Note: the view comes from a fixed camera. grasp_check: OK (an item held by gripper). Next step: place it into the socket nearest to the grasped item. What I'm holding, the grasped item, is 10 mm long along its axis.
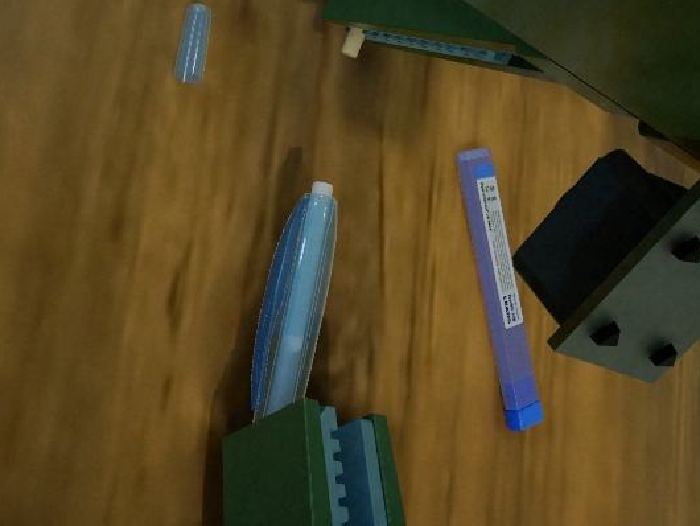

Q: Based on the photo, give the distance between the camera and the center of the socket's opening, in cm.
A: 19.9 cm
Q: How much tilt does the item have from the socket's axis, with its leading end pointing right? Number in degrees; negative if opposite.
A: -11
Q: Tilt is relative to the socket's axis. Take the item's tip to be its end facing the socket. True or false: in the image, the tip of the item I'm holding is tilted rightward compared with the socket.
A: False
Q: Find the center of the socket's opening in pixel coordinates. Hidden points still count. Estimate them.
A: [323, 184]
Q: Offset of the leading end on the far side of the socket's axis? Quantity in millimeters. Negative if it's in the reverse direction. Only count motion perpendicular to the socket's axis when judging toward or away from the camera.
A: 1.2
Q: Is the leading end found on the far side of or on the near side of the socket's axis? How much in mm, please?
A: 1.2 mm to the far side
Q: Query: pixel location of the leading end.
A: [348, 54]
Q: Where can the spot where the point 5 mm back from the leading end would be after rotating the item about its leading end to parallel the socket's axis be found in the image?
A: [352, 33]
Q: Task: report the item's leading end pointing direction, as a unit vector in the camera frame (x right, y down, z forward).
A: [-0.38, 0.93, 0.03]
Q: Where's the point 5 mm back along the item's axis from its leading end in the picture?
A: [357, 33]
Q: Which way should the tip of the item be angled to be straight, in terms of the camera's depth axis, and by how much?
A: Toward the camera, 14°
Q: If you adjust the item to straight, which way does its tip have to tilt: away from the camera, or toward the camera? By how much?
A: Toward the camera, 14 degrees
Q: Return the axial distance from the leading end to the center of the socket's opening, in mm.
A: 29.7
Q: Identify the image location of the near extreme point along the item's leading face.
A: [348, 53]
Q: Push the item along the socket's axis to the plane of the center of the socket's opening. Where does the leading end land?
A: [323, 186]
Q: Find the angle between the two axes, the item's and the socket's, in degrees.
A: 18
